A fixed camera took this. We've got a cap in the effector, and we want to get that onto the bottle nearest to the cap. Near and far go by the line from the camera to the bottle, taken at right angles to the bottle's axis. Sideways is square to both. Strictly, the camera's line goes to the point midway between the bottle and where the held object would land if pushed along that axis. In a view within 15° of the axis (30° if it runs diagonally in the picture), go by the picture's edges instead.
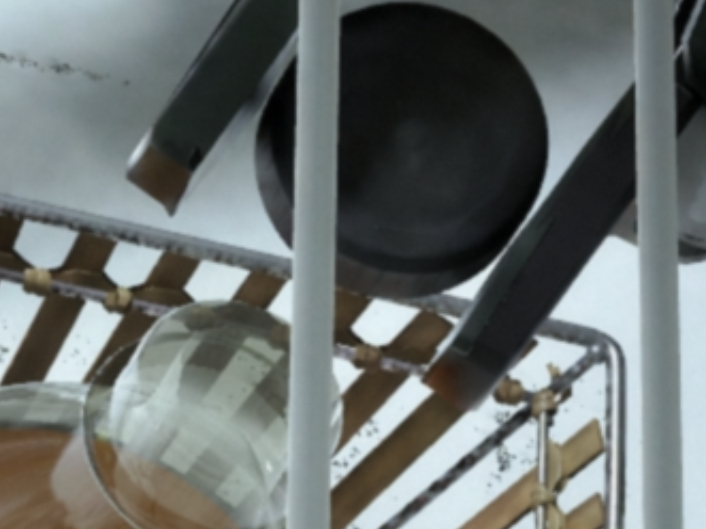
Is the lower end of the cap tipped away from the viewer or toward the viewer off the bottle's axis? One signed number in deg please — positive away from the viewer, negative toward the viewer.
+21.7
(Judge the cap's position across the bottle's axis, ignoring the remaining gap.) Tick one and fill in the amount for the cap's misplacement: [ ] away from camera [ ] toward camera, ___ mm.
Away from camera, 13 mm
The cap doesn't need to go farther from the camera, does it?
No, it doesn't.
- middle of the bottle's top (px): (242, 389)
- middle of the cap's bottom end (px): (393, 162)
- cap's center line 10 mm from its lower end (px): (409, 138)
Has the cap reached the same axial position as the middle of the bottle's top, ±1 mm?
no
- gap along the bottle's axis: 31 mm
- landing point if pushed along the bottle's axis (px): (297, 311)
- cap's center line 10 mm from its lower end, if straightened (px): (426, 111)
